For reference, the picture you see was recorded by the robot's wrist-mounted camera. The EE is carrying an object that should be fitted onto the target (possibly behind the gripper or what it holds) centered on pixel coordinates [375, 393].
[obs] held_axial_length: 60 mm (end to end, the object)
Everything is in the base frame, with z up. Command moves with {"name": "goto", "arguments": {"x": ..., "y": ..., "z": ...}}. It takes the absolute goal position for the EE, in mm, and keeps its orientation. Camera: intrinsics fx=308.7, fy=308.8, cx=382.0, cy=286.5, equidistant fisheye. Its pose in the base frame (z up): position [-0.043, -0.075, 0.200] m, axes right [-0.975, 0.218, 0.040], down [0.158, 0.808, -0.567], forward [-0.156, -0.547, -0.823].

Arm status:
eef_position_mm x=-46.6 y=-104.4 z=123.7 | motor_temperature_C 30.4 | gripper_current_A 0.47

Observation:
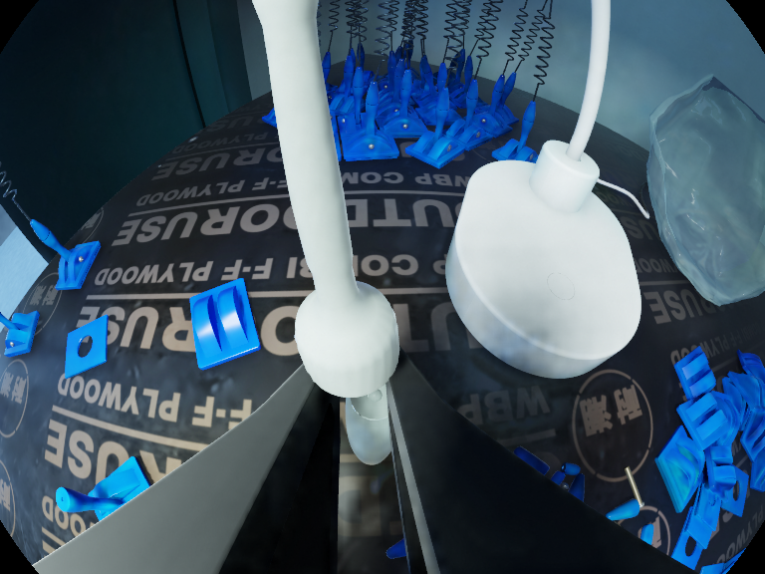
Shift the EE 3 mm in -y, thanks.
{"name": "goto", "arguments": {"x": -46.6, "y": -107.4, "z": 123.7}}
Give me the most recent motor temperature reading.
30.4 C
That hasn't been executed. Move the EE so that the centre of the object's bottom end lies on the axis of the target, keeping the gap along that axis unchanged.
{"name": "goto", "arguments": {"x": -51.2, "y": -102.5, "z": 123.7}}
